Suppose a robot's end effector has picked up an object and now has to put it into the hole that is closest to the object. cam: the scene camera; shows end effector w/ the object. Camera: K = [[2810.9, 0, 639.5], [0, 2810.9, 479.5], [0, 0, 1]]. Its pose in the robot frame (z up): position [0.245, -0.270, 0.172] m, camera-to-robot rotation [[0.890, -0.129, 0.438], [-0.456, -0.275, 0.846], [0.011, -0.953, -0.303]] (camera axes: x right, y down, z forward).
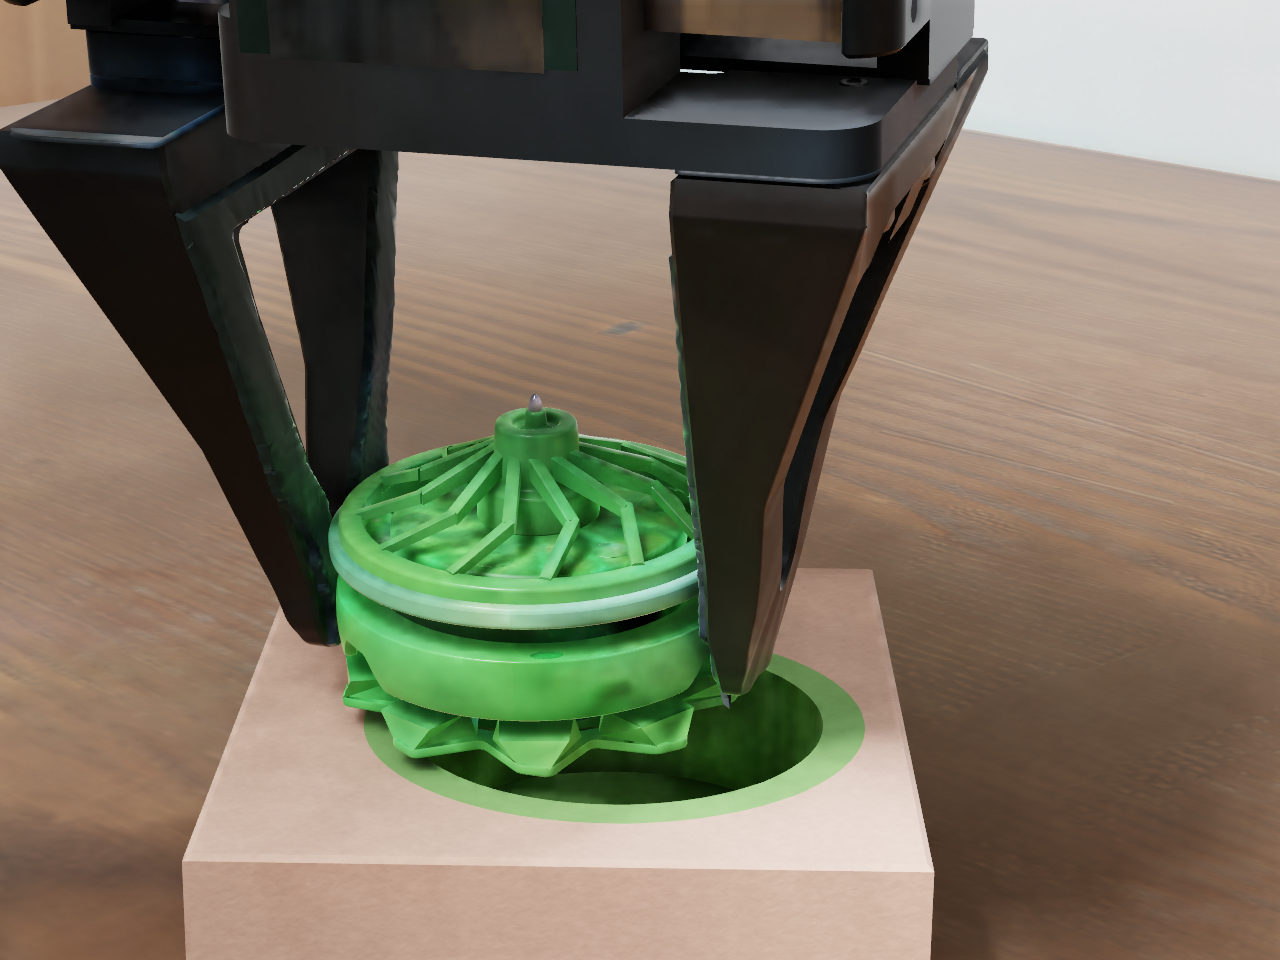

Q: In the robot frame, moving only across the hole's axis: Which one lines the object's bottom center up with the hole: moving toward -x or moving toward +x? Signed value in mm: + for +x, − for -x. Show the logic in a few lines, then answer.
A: Move to the right ≈ 8.9 mm, along [0.90, -0.44, 0.00]
Move further from the camera ≈ -2.4 mm, along [0.44, 0.90, 0.00]
x: 8.9 × 0.9 + -2.4 × 0.44 = 7.0 mm
Answer: +7.0

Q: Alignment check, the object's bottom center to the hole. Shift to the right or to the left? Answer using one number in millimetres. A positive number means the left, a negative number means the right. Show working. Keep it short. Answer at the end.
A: Bottom at (543, 683), hole at (613, 718)
Gap along the axis ≈ 3.7 mm
Pushed straight in, it lands at (543, 710)
Its miss has a component of 70.7 px to the left
Scale that way ≈ 7.99 px/mm
Offset = 70.7 / 7.99 = 8.8 mm
Answer: -8.8

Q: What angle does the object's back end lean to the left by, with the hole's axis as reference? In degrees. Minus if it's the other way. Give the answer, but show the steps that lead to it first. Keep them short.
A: Bottom at (543, 683)
30 mm back along its center line: (536, 460)
If it were straight, that would be at (543, 453)
The difference has a component of 6.8 px to the left
At about 8.23 px/mm, that's 6.8 / 8.23 = 0.8 mm
Its back end leans asin(0.8 / 30) = 2° that way, so its bottom points to the right
Answer: +2

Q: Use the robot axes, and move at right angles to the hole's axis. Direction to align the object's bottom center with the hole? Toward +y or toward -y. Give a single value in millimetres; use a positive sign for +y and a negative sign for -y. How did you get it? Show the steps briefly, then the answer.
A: Move to the right ≈ 8.9 mm, along [0.90, -0.44, 0.00]
Move further from the camera ≈ -2.4 mm, along [0.44, 0.90, 0.00]
y: 8.9 × -0.44 + -2.4 × 0.9 = -6.1 mm
Answer: -6.1

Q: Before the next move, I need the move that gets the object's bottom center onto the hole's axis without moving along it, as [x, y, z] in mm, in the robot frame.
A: [6.9, -6.0, 0.0]

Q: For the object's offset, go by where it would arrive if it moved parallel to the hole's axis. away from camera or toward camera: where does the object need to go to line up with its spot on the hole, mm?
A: toward camera, 2.4 mm

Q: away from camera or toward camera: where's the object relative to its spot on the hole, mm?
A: away from camera, 2.4 mm

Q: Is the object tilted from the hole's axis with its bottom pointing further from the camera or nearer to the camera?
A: Further

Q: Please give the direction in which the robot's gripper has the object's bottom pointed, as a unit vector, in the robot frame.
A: [0.06, 0.06, -1.00]

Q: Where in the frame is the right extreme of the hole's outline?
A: (823, 718)

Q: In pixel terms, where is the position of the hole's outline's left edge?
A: (403, 717)

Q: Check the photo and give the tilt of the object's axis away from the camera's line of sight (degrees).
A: 64

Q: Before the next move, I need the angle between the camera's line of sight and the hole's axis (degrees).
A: 68

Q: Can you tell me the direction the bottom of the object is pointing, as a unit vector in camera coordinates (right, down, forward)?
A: [0.01, 0.92, 0.38]

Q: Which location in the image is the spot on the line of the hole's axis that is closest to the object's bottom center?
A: (614, 690)
